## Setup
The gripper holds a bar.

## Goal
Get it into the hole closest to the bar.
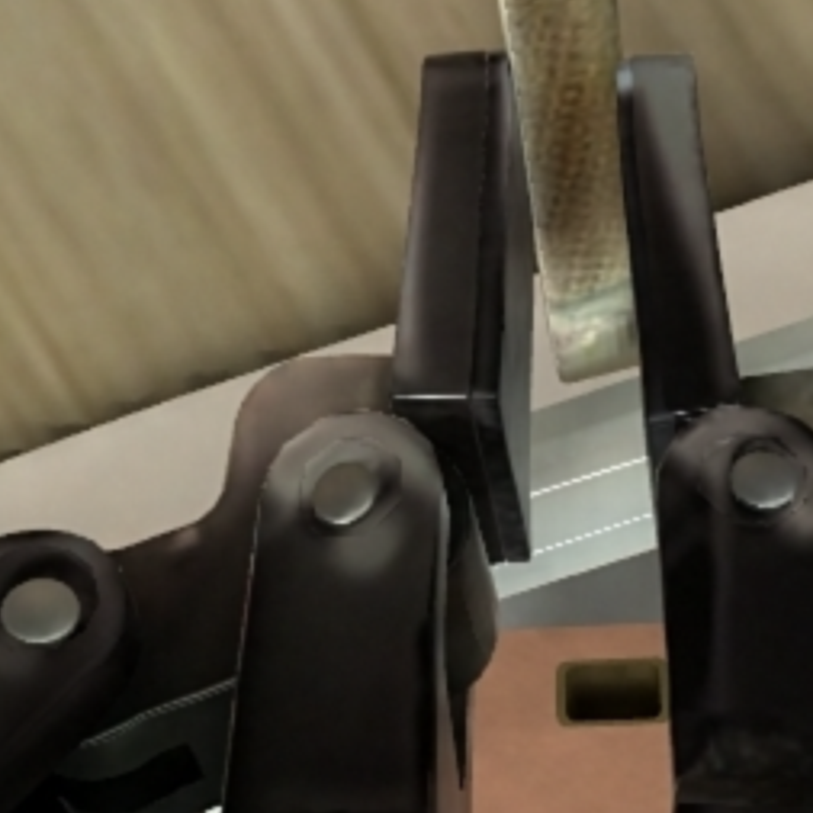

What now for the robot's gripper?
Tilt the bar's rear end 8.0 degrees away from the camera, pivoting on its leading end. Roll it 12.5 degrees clockwise, as seen from its rear end. Shift the bar 1.7 mm left and 2.4 mm away from the camera. Then slide it straight in.

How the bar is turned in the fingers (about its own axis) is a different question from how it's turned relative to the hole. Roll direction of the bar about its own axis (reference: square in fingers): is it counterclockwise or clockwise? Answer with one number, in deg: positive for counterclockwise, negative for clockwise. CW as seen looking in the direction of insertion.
13.6

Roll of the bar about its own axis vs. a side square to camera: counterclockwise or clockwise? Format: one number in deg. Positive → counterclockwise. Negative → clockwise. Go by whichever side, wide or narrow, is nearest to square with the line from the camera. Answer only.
9.0

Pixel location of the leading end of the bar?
x=599, y=356

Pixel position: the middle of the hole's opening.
x=612, y=691

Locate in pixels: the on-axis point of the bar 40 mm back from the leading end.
x=567, y=80

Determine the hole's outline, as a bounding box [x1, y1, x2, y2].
[564, 662, 662, 722]

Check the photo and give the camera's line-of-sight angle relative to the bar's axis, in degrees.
34.2 degrees

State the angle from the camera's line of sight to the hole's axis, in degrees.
32.4 degrees

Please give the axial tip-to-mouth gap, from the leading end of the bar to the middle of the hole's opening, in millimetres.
60.1 mm

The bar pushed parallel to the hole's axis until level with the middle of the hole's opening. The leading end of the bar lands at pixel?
x=629, y=709
